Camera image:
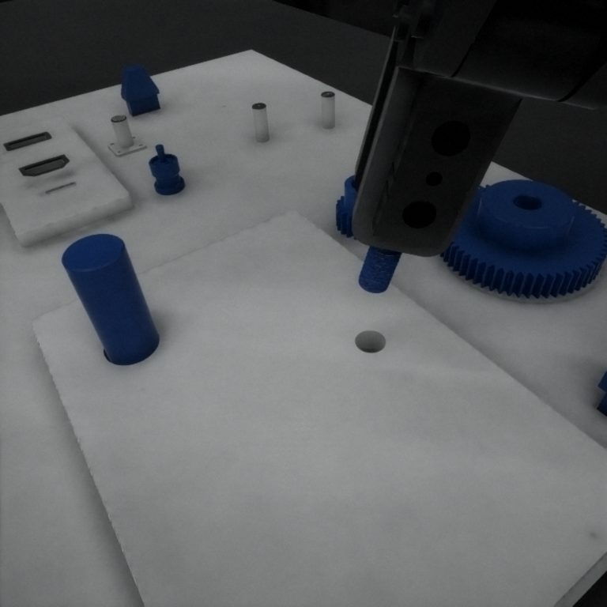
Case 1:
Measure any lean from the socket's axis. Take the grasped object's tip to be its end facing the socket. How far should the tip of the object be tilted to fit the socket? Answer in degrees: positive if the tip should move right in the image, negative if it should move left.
+12°
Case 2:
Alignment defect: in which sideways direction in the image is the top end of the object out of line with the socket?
Right
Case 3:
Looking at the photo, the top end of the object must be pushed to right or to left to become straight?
left
